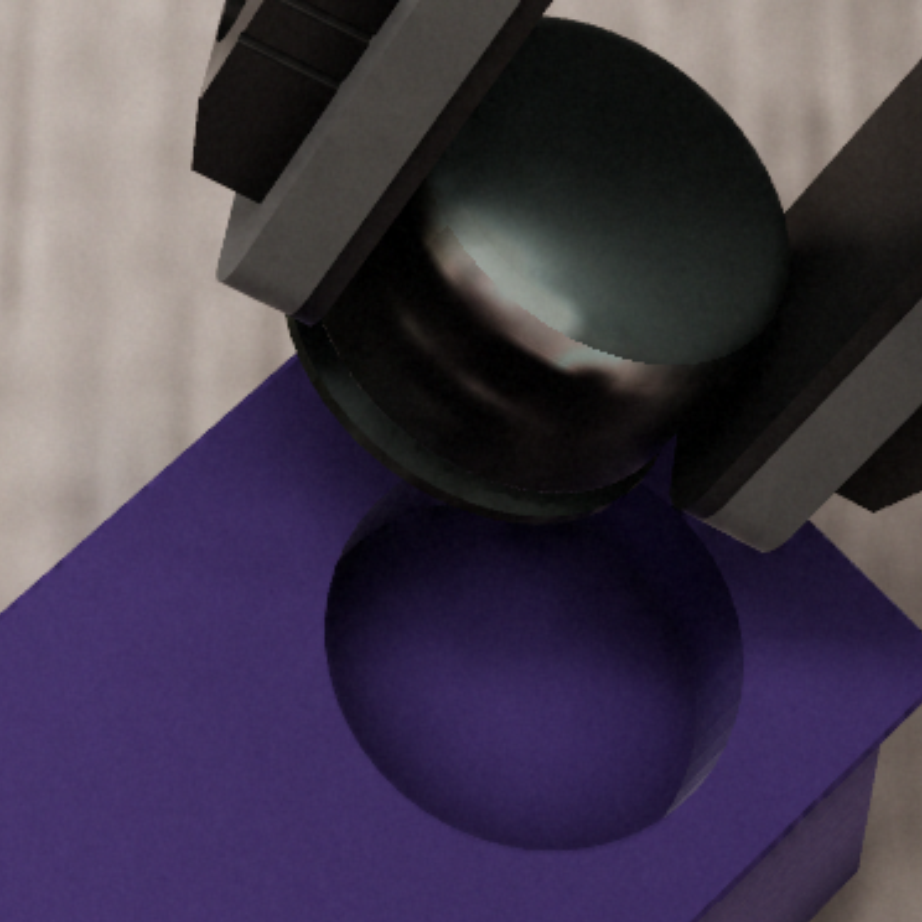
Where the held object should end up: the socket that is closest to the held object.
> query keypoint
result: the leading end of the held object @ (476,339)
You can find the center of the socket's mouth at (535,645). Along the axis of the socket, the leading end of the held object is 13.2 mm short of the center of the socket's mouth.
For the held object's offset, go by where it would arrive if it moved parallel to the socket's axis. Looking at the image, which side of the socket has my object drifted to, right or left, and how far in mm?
Left, 7.1 mm
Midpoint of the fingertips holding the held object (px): (556,265)
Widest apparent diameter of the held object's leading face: 432 px
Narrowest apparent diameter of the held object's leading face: 301 px
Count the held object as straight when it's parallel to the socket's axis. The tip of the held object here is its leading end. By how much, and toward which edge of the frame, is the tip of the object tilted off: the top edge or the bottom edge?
12° toward the bottom edge
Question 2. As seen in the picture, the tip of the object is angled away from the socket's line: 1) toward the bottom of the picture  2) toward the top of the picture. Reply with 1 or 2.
1
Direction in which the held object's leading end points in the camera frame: [-0.36, 0.44, 0.82]
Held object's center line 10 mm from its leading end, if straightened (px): (515,276)
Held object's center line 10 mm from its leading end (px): (549,253)
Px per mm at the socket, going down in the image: 13.3
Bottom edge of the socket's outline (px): (544,850)
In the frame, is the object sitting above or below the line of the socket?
Above
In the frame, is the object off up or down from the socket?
up
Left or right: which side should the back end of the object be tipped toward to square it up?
Left
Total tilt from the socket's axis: 19°
